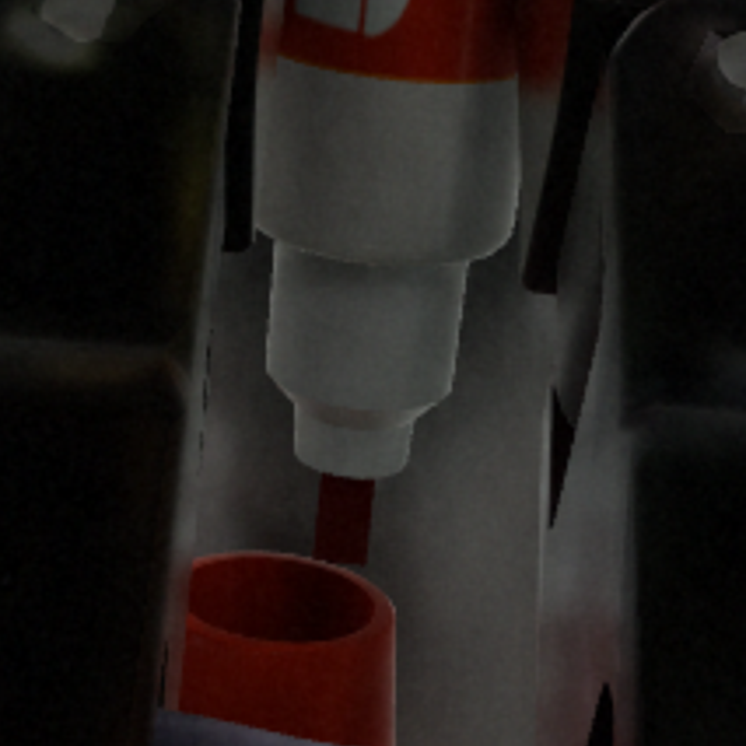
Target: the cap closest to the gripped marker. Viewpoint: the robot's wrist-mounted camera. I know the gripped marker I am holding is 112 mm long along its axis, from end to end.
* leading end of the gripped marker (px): (340, 552)
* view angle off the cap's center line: 67°
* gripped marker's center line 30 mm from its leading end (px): (391, 64)
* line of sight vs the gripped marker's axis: 66°
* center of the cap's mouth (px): (275, 598)
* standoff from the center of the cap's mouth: 4.1 mm
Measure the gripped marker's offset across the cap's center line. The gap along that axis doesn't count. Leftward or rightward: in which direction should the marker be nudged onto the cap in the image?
Leftward
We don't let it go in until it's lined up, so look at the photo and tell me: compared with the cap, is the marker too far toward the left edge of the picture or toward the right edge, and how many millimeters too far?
Toward the right edge, 3.6 mm
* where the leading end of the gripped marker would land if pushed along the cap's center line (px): (333, 618)
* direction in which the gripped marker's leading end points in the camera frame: [-0.10, 0.99, 0.11]
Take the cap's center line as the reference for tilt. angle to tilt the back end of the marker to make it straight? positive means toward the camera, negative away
-2°
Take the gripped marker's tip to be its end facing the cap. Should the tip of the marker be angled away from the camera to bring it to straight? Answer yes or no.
no
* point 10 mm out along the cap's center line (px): (292, 439)
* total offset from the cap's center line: 4.0 mm
